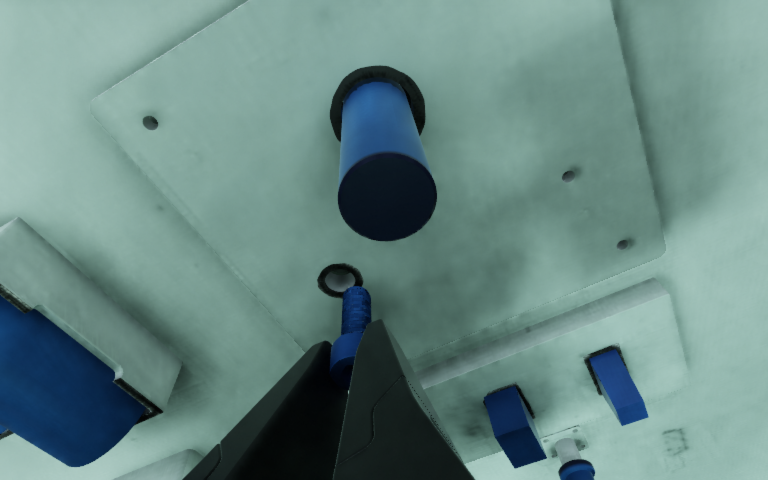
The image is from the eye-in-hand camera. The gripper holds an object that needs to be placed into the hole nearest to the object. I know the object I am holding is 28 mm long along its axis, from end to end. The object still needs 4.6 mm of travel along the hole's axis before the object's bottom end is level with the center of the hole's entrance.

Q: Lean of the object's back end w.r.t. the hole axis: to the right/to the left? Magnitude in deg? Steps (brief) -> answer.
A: Leading end at (356, 296)
10 mm back along its center line: (356, 321)
If it were straight, that would be at (357, 321)
The difference has a component of 0.5 px to the left
At about 3.79 px/mm, that's 0.5 / 3.79 = 0.1 mm
Its back end leans asin(0.1 / 10) = 1° that way, so its leading end points to the right
Answer: left, 1°
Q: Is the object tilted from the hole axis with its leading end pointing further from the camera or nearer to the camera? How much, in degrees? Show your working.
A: Leading end at (356, 296)
10 mm back along its center line: (356, 321)
If it were straight, that would be at (357, 321)
The difference has a component of 0.2 px further from the camera
At about 2.83 px/mm, that's 0.2 / 2.83 = 0.1 mm
Its back end leans asin(0.1 / 10) = 1° that way, so its leading end points nearer to the camera
Answer: nearer, 1°
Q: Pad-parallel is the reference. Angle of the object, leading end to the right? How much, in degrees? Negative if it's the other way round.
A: 0
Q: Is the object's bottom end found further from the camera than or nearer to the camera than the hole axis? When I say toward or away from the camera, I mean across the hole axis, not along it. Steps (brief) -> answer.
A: Leading end at (356, 296), hole at (340, 281)
Gap along the axis ≈ 4.6 mm
Pushed straight in, it lands at (356, 286)
Its miss has a component of 5.1 px further from the camera
Scale that way ≈ 2.74 px/mm
Offset = 5.1 / 2.74 = 1.9 mm
Answer: further
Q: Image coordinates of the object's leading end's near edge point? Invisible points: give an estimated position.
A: (357, 285)
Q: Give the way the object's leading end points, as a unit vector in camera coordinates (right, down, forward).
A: [-0.04, -0.55, 0.83]
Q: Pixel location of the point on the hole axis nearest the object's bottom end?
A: (339, 291)
